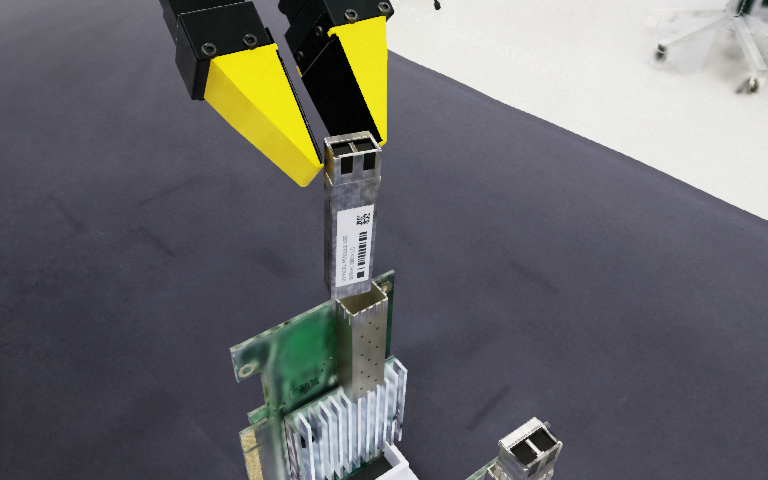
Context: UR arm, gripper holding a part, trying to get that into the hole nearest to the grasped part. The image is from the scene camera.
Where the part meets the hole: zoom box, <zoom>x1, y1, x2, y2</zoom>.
<zoom>230, 150, 470, 390</zoom>
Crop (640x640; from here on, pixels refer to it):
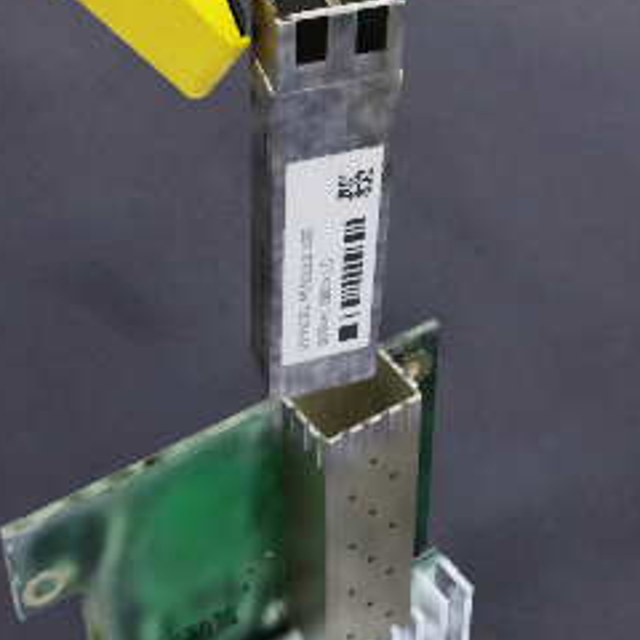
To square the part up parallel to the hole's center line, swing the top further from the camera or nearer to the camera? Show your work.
If it were straight, the part would be seen about 44° from end-on
It's seen about 42° from end-on
Its top leans 44 - 42 = 2° nearer to the camera, so its bottom points further from the camera
Answer: Further
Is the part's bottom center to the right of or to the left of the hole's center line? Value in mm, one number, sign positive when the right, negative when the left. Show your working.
Bottom at (312, 366), hole at (351, 393)
Gap along the axis ≈ 6.3 mm
Pushed straight in, it lands at (312, 402)
Its miss has a component of 39.0 px to the left
Scale that way ≈ 7.97 px/mm
Offset = 39.0 / 7.97 = 4.9 mm
Answer: -4.9
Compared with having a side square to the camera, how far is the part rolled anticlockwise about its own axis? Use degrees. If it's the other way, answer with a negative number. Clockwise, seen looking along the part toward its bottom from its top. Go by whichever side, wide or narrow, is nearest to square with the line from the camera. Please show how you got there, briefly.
Across its bottom, its midline runs from (258, 379) to (364, 354)
Square to the camera, that would run from (256, 364) to (367, 369)
So it's rolled about 21° anticlockwise
Answer: 21
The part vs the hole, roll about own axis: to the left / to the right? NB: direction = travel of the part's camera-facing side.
Left
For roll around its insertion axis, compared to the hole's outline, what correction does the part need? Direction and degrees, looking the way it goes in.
Counterclockwise 15°
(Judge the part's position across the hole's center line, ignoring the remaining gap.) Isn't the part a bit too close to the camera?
Yes
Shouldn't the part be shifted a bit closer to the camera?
No
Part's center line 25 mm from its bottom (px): (318, 218)
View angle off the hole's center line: 43°
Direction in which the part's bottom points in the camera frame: [-0.07, 0.72, 0.69]
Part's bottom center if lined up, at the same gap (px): (351, 358)
